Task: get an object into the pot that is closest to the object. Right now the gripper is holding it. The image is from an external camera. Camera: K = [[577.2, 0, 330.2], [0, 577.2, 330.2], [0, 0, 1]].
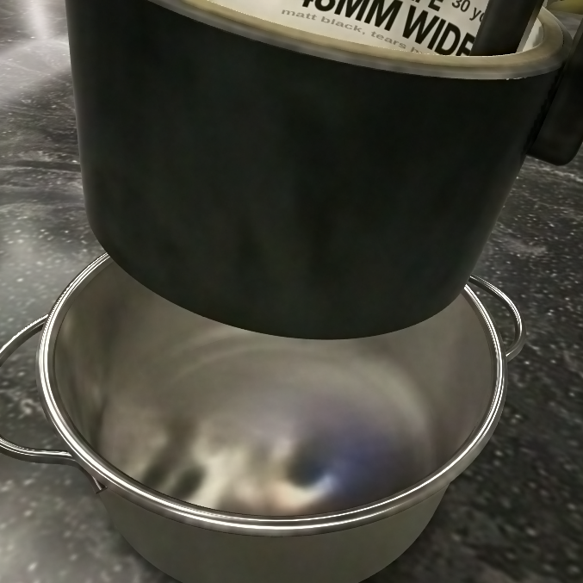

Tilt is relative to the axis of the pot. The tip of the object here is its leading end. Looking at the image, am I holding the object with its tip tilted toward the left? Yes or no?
Yes

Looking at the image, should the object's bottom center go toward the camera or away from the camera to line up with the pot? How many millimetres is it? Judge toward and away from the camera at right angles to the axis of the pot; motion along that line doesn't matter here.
0 mm

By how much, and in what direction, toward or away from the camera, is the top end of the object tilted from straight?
2° toward the camera
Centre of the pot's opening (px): (282, 321)
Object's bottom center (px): (290, 204)
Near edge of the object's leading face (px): (283, 338)
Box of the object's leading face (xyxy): [84, 114, 472, 341]
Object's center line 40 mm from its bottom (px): (325, 17)
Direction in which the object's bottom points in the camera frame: [-0.21, 0.70, 0.68]
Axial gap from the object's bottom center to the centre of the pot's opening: 36 mm
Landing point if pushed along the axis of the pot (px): (284, 322)
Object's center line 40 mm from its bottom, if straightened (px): (299, 11)
